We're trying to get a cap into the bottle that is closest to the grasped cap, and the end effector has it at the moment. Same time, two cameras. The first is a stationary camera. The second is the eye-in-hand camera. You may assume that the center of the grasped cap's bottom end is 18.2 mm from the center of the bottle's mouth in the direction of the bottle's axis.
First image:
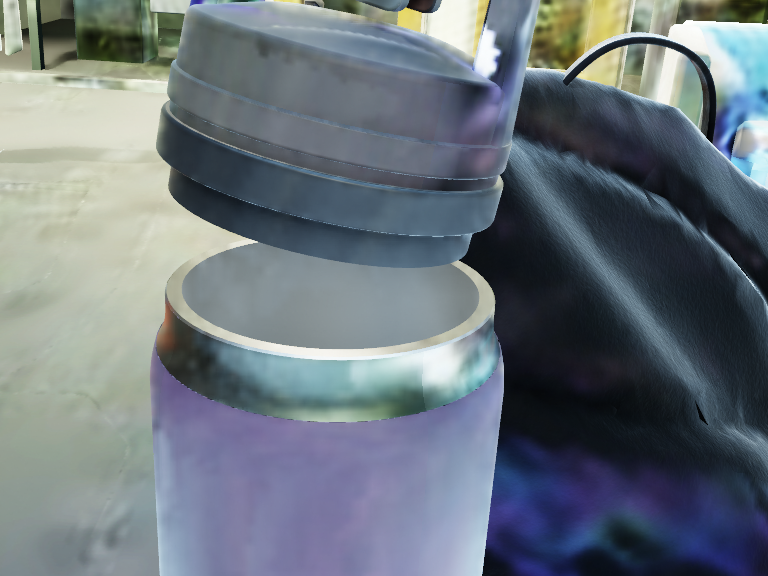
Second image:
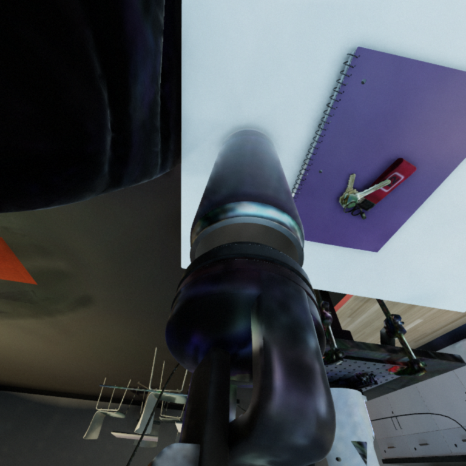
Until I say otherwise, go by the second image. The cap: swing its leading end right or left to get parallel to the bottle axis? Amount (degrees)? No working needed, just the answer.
0°
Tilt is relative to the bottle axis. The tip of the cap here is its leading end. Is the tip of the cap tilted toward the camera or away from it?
away
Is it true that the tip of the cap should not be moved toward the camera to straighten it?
No
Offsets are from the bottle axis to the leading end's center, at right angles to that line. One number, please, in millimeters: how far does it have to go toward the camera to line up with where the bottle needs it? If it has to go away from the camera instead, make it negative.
+3.0 mm
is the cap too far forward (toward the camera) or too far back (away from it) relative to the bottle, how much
too far back, 3.0 mm
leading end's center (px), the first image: (321, 211)
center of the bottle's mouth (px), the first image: (332, 284)
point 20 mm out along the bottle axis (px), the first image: (335, 204)
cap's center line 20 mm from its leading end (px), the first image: (339, 125)
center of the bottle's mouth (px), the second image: (245, 263)
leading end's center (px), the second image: (244, 288)
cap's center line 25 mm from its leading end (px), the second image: (243, 324)
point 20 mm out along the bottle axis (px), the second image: (245, 288)
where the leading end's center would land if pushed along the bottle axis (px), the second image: (245, 266)
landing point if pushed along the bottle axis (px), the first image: (319, 284)
